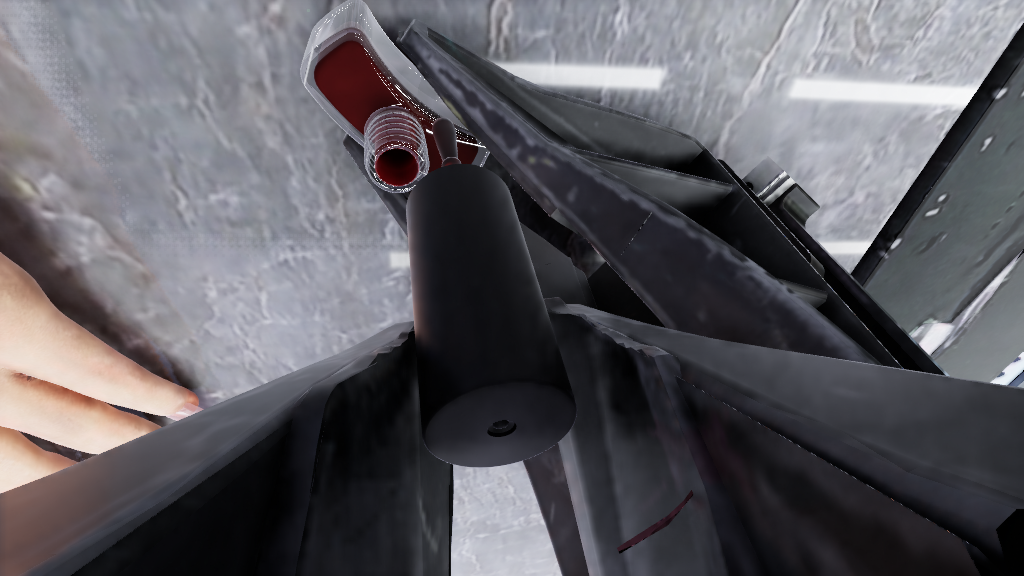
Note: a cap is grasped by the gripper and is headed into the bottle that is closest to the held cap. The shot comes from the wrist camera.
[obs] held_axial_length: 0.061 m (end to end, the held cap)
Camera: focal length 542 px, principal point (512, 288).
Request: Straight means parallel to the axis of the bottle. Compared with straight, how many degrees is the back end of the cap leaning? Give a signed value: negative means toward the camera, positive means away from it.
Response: +3°
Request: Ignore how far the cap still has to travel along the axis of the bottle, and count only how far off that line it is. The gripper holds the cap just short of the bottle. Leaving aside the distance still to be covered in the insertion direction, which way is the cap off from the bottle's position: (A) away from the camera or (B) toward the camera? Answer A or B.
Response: B
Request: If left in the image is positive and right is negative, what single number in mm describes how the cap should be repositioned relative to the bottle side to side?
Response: +8.6 mm
